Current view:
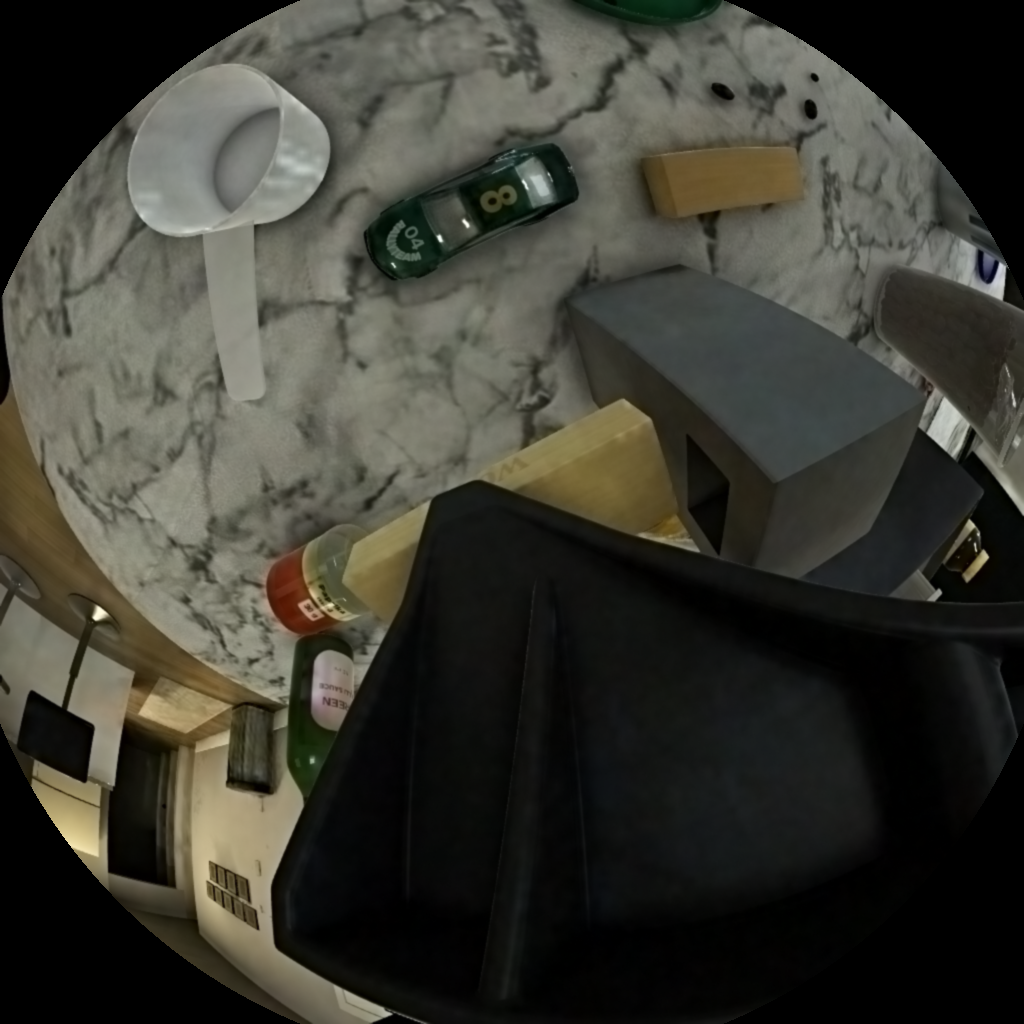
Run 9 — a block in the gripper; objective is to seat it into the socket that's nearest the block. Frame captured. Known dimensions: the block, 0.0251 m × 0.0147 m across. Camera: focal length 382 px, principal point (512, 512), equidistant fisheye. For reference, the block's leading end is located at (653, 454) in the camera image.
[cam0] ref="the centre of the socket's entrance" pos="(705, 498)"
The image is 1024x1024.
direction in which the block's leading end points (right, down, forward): [0.88, -0.45, -0.15]
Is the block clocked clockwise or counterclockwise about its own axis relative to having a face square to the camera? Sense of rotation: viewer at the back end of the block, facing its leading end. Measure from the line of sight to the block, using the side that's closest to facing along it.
clockwise
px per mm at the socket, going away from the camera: 1.5
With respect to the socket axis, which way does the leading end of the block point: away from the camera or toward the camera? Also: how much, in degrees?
3 degrees toward
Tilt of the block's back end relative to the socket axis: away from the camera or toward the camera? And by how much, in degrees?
3 degrees away
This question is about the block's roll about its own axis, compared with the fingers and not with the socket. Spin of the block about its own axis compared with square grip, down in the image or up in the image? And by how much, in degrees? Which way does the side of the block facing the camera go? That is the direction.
12 degrees up
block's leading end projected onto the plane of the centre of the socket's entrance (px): (690, 439)
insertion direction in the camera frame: [0.92, -0.38, -0.11]
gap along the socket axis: 10.0 mm
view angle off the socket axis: 69 degrees
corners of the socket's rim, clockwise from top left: (686, 432), (730, 481), (719, 557), (687, 509)
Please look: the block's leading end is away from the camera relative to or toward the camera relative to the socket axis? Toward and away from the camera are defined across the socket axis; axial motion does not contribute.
toward
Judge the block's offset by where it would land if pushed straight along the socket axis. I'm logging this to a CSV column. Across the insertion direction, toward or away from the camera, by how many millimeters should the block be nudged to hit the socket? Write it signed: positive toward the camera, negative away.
-5.9
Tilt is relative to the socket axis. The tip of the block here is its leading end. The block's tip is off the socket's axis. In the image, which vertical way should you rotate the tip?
Down
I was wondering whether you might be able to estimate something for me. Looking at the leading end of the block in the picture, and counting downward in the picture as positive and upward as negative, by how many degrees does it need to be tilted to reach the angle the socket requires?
+5°
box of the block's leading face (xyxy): [622, 396, 680, 512]
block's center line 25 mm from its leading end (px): (554, 505)
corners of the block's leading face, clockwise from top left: (622, 396), (652, 417), (680, 512), (653, 482)
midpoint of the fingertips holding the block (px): (487, 524)
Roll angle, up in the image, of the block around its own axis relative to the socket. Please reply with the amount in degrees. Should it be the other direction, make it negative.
13
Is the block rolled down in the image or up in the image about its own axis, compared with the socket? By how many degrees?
13 degrees up
